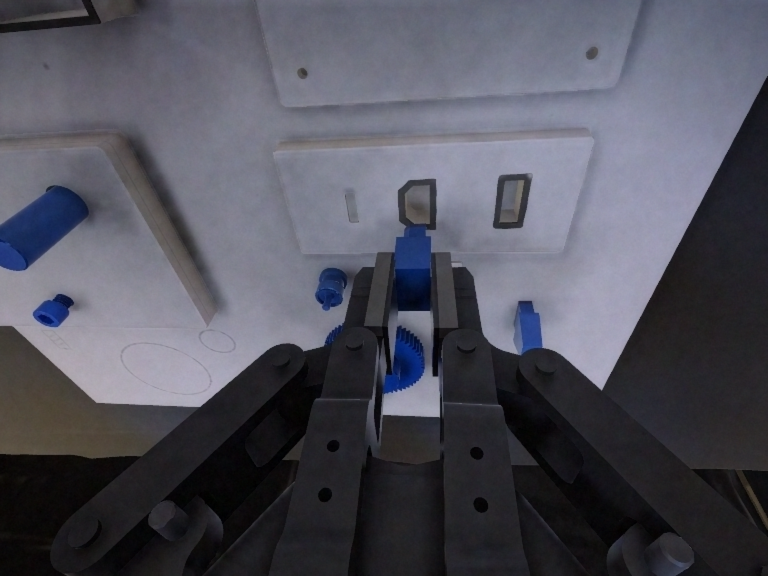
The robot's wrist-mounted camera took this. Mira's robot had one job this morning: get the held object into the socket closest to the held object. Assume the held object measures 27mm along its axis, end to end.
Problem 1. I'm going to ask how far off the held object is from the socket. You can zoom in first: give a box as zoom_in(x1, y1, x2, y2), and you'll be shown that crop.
zoom_in(330, 150, 500, 320)
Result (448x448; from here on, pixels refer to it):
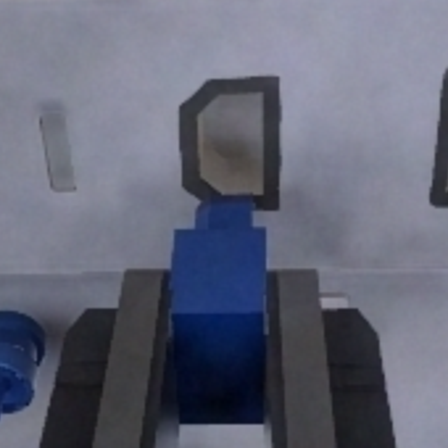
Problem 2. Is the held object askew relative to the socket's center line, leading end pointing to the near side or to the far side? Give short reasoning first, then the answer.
Leading end at (225, 239)
20 mm back along its center line: (221, 335)
If it were straight, that would be at (220, 329)
The difference has a component of 5.8 px to the far side
At about 5.64 px/mm, that's 5.8 / 5.64 = 1.0 mm
Its back end leans asin(1.0 / 20) = 3° that way, so its leading end points to the near side
Final answer: Near side
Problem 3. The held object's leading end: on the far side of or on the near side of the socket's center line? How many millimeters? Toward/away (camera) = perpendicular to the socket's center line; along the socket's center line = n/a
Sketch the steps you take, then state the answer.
Leading end at (225, 239), socket at (231, 147)
Gap along the axis ≈ 16.4 mm
Pushed straight in, it lands at (229, 178)
Its miss has a component of 30.7 px to the far side
Scale that way ≈ 5.52 px/mm
Offset = 30.7 / 5.52 = 5.6 mm
Final answer: 5.6 mm to the far side
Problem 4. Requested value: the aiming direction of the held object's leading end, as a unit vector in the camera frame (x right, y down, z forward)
[0.08, -0.72, 0.69]
